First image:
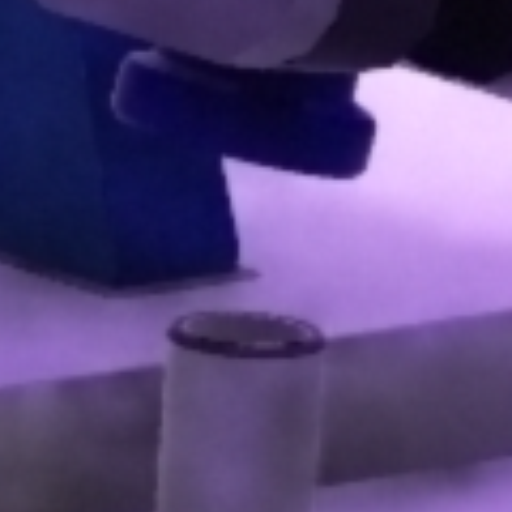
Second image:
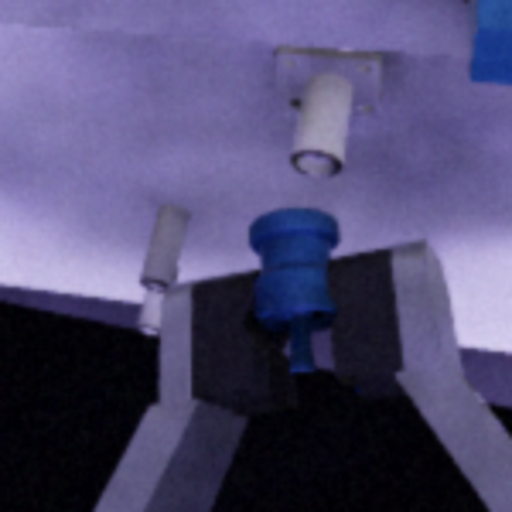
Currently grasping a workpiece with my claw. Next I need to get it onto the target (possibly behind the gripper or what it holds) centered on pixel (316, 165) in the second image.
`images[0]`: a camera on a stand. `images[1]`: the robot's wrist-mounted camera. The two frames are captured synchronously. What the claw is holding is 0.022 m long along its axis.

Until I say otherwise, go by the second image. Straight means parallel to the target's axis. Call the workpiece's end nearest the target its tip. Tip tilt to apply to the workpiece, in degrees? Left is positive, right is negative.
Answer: -12.4°

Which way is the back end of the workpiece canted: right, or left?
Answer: It's canted right.

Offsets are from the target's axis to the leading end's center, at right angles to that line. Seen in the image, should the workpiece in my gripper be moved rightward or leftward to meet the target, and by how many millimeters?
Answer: Rightward, 1.9 mm

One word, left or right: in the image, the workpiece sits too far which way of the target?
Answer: left

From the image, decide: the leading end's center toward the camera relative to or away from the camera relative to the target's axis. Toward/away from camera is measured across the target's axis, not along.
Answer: Away

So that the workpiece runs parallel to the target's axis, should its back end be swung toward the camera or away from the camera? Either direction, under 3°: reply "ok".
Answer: ok
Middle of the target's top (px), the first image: (246, 328)
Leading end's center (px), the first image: (236, 146)
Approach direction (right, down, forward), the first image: [-0.06, 0.98, 0.21]
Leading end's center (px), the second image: (293, 224)
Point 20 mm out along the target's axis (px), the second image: (296, 287)
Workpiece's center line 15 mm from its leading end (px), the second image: (299, 323)
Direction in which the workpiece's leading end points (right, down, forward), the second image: [-0.05, -0.83, 0.55]
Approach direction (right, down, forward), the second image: [0.16, -0.81, 0.56]
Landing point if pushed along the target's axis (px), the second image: (303, 165)
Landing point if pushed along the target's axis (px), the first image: (224, 335)
